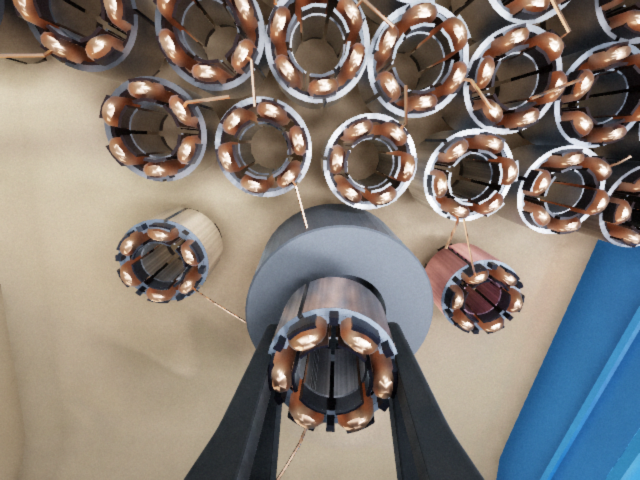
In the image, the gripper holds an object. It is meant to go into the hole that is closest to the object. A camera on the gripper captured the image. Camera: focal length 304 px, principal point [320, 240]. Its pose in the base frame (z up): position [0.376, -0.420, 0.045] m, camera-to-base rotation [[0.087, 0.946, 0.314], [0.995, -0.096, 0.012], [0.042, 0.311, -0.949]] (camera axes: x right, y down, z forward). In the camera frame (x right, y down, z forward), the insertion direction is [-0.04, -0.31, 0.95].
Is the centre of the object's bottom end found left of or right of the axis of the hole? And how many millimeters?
Left, 2.8 mm
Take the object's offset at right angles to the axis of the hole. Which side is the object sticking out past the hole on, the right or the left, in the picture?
left
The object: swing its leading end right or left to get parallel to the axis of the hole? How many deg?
Left, 5°
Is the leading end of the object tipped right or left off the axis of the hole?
Right
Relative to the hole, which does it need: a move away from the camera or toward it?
away
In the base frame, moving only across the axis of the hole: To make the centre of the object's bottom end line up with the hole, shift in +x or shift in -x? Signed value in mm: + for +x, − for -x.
6.8
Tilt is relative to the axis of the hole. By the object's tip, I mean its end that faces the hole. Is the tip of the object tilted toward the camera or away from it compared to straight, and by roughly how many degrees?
Away from the camera, 5°
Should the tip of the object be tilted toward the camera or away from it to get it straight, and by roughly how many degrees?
Toward the camera, 5°
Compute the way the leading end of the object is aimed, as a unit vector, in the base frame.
[0.09, 0.09, -0.99]
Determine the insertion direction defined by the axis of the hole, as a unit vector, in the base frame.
[0.00, 0.00, -1.00]
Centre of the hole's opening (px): [340, 316]
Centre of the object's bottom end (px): [333, 319]
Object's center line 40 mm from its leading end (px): [331, 399]
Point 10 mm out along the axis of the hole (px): [343, 330]
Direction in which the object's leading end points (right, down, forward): [0.06, -0.24, 0.97]
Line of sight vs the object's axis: 28°
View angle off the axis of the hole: 33°
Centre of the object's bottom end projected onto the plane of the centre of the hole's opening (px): [331, 303]
